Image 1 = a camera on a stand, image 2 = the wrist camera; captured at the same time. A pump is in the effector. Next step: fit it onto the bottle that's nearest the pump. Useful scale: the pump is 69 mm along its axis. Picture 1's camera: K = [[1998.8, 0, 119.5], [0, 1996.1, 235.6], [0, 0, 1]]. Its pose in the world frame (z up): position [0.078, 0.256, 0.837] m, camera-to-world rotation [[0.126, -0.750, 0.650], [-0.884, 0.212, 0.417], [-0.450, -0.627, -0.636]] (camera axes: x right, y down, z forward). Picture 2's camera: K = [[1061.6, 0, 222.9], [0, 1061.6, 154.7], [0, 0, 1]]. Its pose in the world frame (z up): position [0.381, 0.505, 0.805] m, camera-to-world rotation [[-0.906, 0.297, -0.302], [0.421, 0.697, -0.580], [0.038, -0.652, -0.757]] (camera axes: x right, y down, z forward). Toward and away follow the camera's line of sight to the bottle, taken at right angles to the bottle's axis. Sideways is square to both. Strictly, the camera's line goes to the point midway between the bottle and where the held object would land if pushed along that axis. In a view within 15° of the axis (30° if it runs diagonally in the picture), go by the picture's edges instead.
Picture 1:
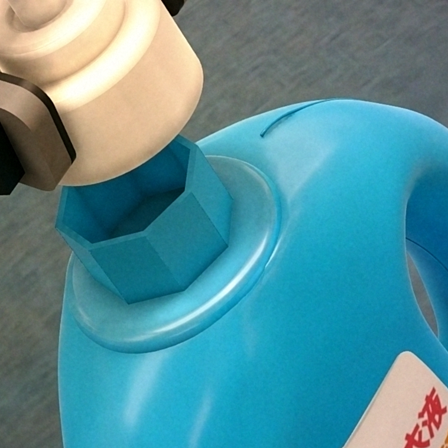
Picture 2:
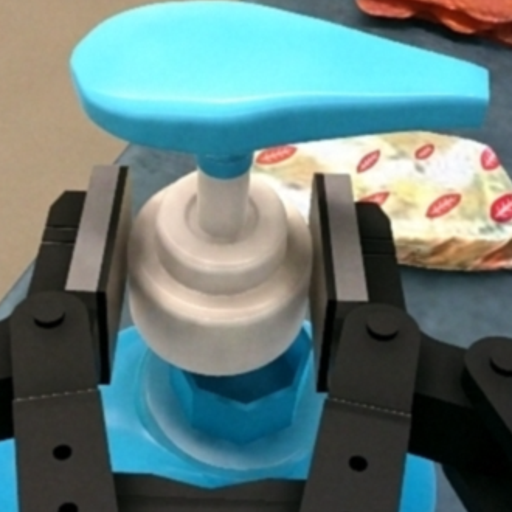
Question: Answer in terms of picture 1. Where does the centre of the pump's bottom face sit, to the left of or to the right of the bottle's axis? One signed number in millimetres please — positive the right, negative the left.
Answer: +5.8

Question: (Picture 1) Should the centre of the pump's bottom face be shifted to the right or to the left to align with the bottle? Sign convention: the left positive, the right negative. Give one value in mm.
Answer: +5.8

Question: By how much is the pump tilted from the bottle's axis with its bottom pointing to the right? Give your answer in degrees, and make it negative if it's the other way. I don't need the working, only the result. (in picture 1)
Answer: 0

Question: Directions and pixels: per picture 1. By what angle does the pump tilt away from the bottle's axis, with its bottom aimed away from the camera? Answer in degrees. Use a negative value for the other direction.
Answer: -1

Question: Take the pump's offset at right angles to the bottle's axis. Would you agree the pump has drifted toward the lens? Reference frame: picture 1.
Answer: No

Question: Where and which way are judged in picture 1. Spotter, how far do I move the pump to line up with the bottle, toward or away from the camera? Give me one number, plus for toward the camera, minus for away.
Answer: +1.2 mm
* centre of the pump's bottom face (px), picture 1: (113, 110)
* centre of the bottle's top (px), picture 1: (125, 185)
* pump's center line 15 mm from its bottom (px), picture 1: (74, 52)
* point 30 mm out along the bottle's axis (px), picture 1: (47, 74)
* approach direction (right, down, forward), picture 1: [0.45, 0.63, 0.64]
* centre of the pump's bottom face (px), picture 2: (218, 296)
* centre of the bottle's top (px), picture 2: (241, 345)
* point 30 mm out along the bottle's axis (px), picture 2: (250, 262)
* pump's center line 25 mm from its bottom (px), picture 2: (221, 221)
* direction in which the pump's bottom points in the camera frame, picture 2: [-0.03, 0.65, 0.76]
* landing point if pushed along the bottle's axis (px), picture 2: (215, 335)
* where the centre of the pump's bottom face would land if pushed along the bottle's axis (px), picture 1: (149, 164)
